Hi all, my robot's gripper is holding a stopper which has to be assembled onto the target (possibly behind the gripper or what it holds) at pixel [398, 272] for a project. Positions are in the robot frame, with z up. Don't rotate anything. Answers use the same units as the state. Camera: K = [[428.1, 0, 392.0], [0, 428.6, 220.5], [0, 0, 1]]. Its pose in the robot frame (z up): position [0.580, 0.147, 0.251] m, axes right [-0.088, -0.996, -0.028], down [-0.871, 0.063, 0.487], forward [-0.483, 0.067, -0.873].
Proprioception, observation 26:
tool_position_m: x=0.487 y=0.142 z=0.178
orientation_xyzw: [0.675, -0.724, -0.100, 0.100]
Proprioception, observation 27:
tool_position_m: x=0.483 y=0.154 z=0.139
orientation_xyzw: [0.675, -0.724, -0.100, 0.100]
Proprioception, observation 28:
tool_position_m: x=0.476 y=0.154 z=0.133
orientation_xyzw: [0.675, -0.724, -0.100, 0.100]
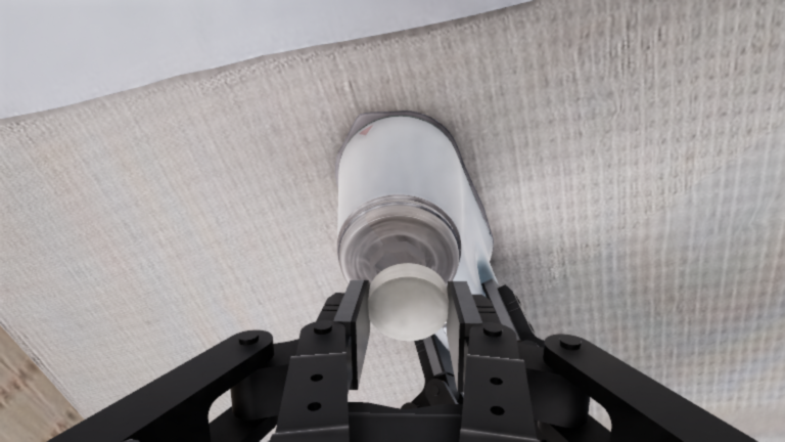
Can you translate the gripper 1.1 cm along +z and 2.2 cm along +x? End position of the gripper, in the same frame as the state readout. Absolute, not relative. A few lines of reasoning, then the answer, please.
Now at x=0.476 y=0.154 z=0.133
Move by x=0.022 y=0.000 z=0.011
x: 0.476 + 0.022 = 0.498
y: 0.154 + 0.000 = 0.154
z: 0.133 + 0.011 = 0.144
=> x=0.498 y=0.154 z=0.144

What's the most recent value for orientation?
[0.675, -0.724, -0.100, 0.100]

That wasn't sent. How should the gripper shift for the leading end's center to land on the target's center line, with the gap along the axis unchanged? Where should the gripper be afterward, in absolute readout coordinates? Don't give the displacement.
x=0.474 y=0.158 z=0.133

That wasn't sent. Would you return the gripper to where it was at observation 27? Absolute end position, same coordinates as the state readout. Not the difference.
x=0.483 y=0.154 z=0.139
